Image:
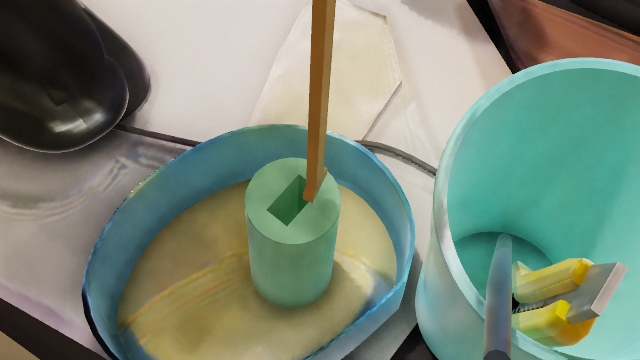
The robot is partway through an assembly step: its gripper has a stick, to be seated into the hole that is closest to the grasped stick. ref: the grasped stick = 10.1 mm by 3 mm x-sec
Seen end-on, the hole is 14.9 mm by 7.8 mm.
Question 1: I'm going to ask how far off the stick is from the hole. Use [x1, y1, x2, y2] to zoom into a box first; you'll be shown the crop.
[230, 110, 400, 280]
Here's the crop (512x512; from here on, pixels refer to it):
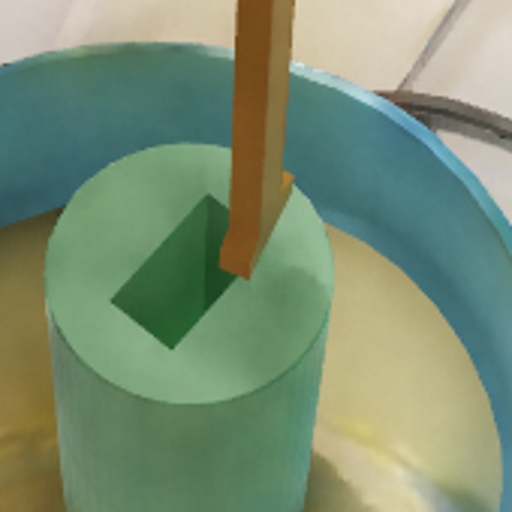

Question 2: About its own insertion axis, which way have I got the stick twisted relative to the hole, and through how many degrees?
Counterclockwise, through 15 degrees.

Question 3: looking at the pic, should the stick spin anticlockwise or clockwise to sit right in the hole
clockwise
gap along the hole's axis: 11 mm
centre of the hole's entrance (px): (189, 270)
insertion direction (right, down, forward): [-0.04, 0.43, 0.90]

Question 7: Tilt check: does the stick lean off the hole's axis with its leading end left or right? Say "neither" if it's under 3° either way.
neither
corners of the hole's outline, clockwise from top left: (207, 192), (271, 239), (171, 350), (107, 302)
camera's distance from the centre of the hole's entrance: 26.0 cm
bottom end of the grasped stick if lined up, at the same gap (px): (191, 218)
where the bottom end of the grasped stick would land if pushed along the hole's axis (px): (252, 280)
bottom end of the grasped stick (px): (256, 229)
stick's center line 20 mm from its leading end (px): (262, 127)
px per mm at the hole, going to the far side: 9.6
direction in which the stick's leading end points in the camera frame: [-0.03, 0.44, 0.90]

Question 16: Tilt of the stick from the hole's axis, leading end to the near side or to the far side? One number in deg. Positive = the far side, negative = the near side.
0
